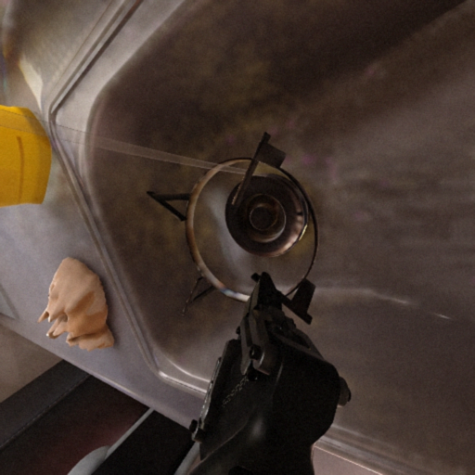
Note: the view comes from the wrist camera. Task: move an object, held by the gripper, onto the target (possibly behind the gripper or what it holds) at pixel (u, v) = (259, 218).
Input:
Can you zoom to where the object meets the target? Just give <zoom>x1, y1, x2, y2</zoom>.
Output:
<zoom>190, 130, 420, 360</zoom>
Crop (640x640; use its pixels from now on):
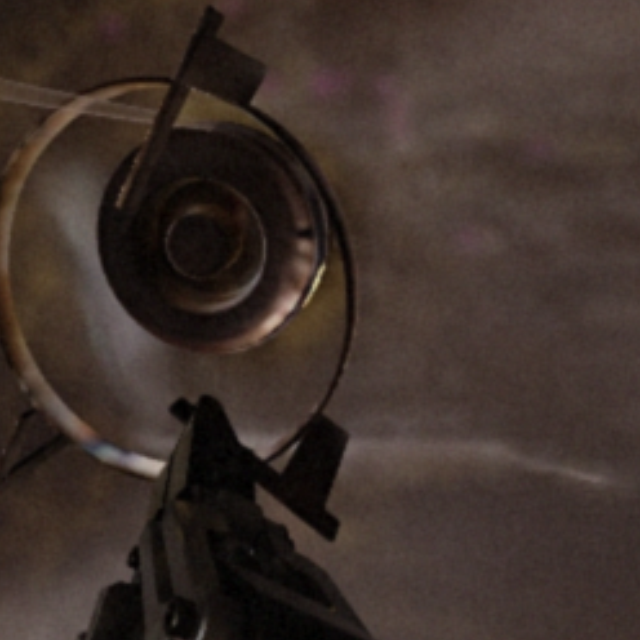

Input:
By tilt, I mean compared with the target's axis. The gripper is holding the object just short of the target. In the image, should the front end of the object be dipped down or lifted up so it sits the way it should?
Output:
up

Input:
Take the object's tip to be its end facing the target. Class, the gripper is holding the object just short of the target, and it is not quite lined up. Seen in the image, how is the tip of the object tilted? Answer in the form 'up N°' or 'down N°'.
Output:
down 5°

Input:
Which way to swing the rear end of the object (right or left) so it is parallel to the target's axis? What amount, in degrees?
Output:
right, 2°

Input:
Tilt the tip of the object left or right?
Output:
Left

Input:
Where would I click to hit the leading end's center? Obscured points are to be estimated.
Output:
(150, 289)

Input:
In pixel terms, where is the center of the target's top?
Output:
(194, 247)

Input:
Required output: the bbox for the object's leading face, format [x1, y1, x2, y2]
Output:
[5, 82, 358, 469]

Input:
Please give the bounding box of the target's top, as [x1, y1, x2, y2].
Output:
[114, 153, 287, 333]

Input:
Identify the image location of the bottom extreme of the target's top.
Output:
(190, 332)

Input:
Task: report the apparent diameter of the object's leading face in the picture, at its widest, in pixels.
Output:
394 px

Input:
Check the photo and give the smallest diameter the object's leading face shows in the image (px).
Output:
345 px

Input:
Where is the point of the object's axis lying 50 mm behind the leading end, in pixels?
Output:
(91, 313)

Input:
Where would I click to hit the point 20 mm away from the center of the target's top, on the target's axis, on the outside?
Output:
(181, 255)

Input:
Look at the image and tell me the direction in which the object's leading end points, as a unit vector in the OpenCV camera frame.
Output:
[0.50, -0.21, 0.84]

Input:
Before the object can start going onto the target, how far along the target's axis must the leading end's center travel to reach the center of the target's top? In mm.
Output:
Hard to tell from this far: roughly 72 to 105 mm. A closer look would help.

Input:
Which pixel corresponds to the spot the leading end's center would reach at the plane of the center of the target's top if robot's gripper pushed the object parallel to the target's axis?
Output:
(207, 251)
